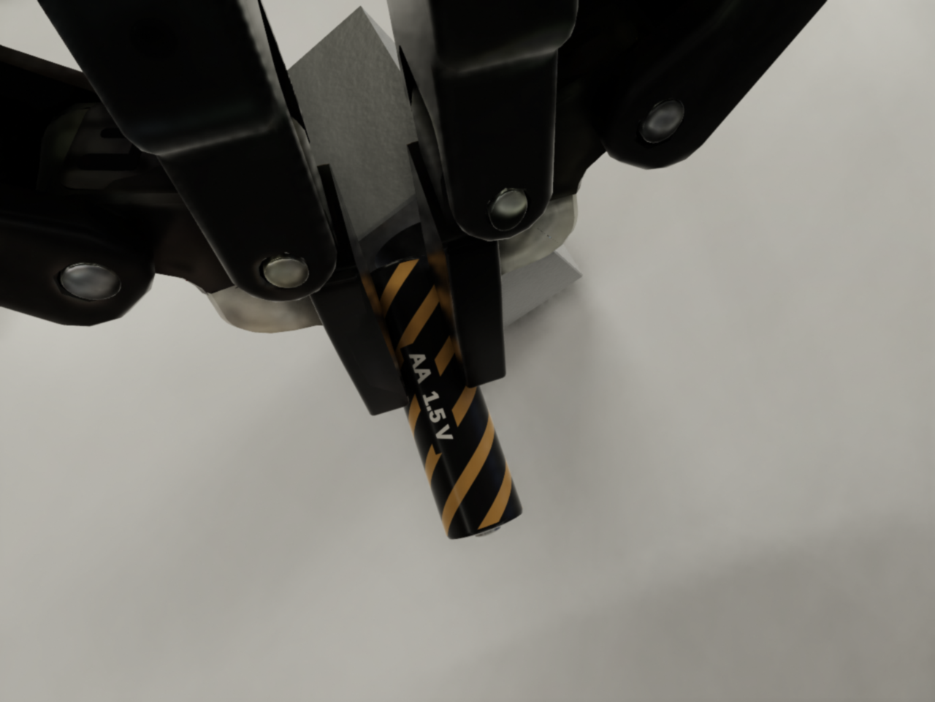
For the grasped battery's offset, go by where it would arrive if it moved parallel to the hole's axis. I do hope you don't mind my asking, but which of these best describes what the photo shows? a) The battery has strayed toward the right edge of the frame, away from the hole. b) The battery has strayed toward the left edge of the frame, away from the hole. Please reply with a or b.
b
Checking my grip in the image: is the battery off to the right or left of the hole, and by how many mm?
Left, 5 mm
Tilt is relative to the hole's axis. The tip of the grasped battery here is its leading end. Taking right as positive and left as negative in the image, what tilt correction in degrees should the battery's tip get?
-9.8°
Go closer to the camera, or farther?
Farther.
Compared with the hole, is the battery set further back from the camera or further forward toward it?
Further forward
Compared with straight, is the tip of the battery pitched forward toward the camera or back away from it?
The tip is pitched forward toward the camera.
